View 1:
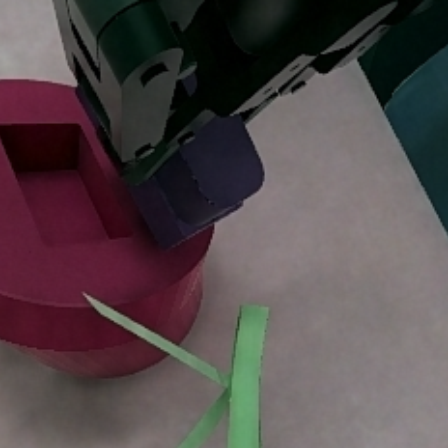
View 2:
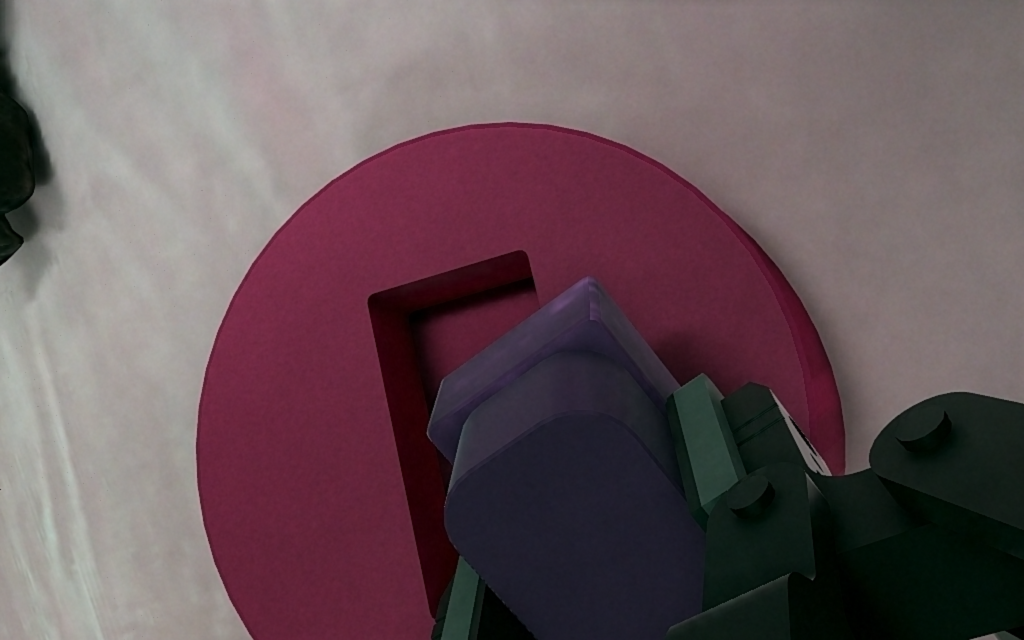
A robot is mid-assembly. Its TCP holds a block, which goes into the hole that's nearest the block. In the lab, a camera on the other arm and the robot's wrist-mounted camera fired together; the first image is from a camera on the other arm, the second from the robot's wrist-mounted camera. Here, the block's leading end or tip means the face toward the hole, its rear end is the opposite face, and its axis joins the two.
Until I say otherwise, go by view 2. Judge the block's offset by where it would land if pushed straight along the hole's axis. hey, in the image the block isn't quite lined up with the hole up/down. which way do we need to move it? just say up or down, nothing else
up
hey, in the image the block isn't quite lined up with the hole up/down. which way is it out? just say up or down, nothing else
down
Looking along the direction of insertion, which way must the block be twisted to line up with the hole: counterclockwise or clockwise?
clockwise
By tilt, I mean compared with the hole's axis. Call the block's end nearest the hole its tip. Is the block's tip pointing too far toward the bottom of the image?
No
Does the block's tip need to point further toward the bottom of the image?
Yes
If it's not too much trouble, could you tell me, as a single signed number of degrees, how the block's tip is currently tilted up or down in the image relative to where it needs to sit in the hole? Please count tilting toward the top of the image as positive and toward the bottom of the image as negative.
+28°
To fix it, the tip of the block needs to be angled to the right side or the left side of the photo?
It needs to be angled to the right side.
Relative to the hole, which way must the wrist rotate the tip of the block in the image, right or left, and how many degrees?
Right, 10 degrees
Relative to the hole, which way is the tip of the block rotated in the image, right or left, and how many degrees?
Left, 10 degrees
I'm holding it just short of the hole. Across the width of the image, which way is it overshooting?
To the right.
